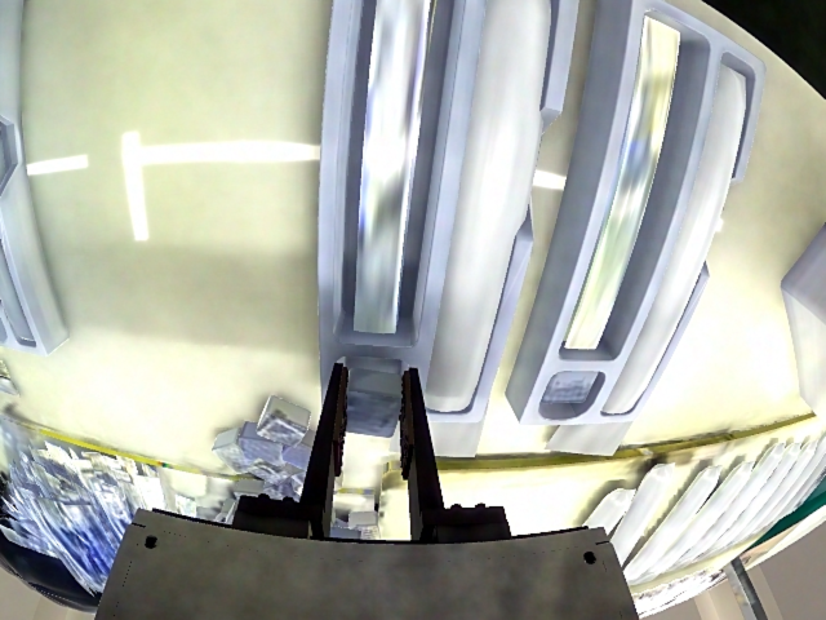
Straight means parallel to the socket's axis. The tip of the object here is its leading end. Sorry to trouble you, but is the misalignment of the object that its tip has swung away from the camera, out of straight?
No

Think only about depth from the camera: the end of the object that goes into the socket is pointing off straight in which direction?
Toward the camera

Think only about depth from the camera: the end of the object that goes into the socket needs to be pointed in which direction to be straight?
Away from the camera

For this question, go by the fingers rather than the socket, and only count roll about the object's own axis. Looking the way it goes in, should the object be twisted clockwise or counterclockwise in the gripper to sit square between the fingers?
It should be twisted counterclockwise in the gripper.
